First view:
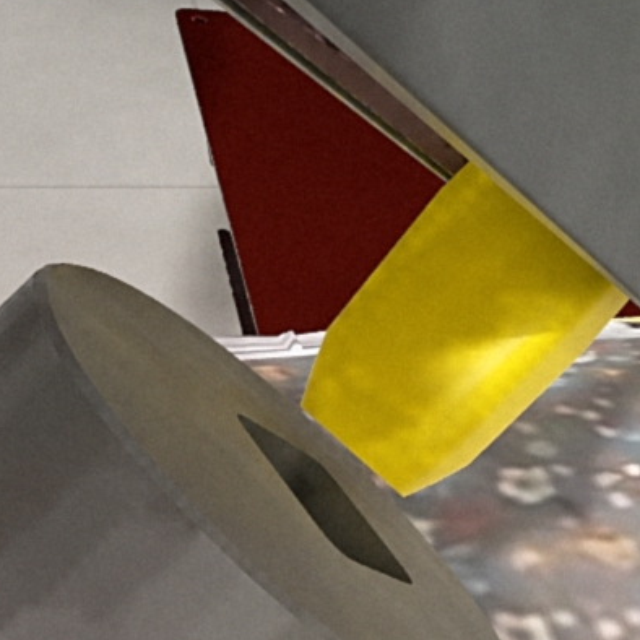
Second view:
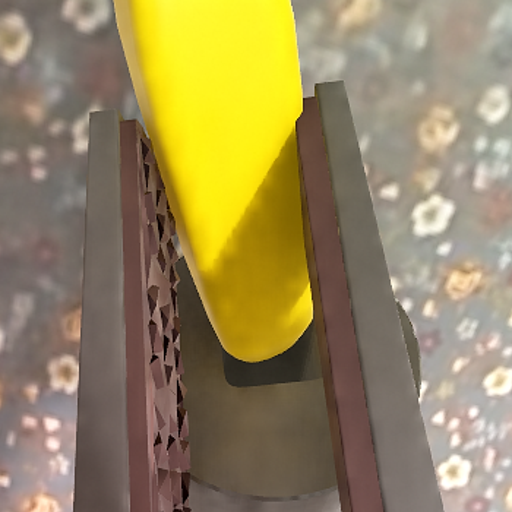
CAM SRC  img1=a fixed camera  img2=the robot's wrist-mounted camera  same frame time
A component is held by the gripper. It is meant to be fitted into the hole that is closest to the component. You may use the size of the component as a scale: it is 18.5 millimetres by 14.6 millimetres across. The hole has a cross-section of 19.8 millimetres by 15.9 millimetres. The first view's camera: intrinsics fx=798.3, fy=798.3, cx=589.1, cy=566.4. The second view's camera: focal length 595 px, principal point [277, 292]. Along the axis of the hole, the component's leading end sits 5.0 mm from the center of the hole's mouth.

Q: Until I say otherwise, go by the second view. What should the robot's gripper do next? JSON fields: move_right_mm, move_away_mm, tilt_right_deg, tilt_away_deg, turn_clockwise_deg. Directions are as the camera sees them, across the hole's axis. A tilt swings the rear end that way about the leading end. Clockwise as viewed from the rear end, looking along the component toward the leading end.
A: {"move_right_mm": 1.9, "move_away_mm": 0.9, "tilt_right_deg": 9, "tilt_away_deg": -3, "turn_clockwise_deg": 16}

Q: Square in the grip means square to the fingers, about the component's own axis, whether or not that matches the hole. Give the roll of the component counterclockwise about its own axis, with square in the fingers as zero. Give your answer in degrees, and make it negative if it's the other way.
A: 19.8
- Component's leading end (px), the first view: [352, 452]
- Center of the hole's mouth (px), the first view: [329, 502]
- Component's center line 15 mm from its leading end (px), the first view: [454, 343]
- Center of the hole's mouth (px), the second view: [272, 347]
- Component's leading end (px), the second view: [263, 336]
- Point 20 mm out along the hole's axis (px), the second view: [280, 286]
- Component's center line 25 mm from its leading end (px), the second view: [246, 243]
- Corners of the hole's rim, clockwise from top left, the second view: [218, 317], [315, 309], [330, 378], [225, 389]
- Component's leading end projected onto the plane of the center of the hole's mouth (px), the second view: [262, 349]
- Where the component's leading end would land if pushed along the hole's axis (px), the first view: [316, 487]

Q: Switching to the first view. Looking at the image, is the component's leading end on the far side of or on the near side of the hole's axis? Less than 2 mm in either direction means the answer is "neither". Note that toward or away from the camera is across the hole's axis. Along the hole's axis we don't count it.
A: neither

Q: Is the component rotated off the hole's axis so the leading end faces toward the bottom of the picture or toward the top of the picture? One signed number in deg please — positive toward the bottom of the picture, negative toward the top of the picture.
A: 4.3

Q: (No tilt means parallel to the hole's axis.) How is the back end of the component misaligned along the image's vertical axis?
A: Tilted up
